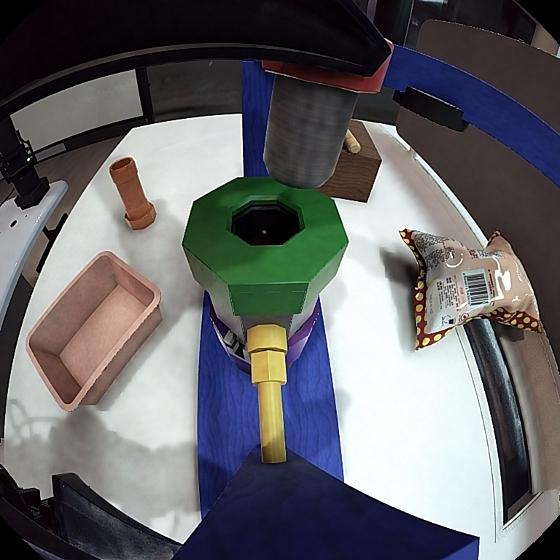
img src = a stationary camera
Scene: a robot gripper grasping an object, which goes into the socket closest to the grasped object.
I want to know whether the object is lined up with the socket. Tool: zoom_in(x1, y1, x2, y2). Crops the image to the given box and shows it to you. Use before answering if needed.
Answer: zoom_in(200, 40, 470, 310)
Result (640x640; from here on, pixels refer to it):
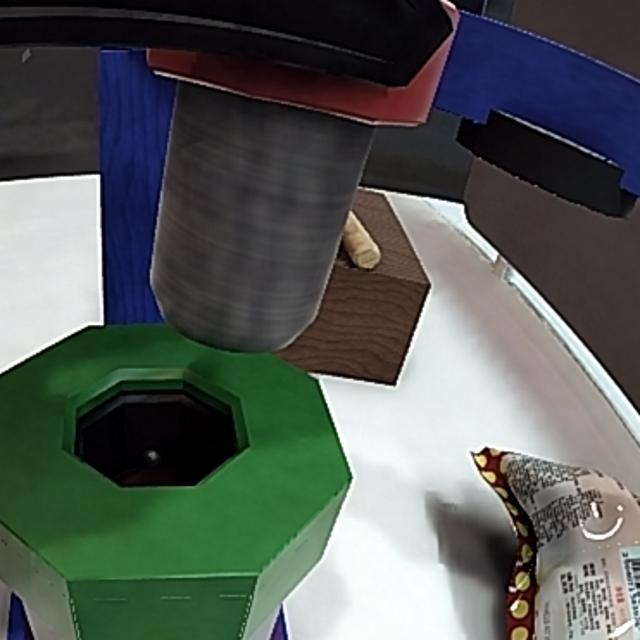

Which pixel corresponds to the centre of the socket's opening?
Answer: x=155, y=420

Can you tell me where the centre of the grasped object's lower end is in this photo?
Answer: x=228, y=316

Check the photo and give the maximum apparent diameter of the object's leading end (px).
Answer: 145

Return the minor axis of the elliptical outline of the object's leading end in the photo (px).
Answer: 70

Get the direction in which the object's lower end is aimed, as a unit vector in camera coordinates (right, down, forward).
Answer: [-0.15, 0.57, 0.81]

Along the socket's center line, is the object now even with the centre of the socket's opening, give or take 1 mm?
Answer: No

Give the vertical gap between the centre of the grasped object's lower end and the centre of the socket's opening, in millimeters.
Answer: 18.3

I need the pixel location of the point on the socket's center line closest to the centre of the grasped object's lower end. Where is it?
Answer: x=158, y=328

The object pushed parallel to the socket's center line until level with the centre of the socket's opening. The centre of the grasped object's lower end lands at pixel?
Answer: x=217, y=406

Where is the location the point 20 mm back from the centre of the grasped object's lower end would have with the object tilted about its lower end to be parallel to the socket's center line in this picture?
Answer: x=243, y=194

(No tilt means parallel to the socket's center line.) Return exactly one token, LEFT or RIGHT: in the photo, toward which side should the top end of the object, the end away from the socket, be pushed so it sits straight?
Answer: LEFT

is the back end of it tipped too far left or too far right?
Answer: right

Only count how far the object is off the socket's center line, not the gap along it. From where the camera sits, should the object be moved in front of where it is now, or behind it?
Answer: in front

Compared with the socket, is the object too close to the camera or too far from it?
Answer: Too far

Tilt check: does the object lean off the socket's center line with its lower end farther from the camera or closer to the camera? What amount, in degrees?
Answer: 1 degree closer

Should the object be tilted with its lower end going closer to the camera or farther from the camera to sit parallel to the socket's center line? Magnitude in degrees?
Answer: 1 degree farther
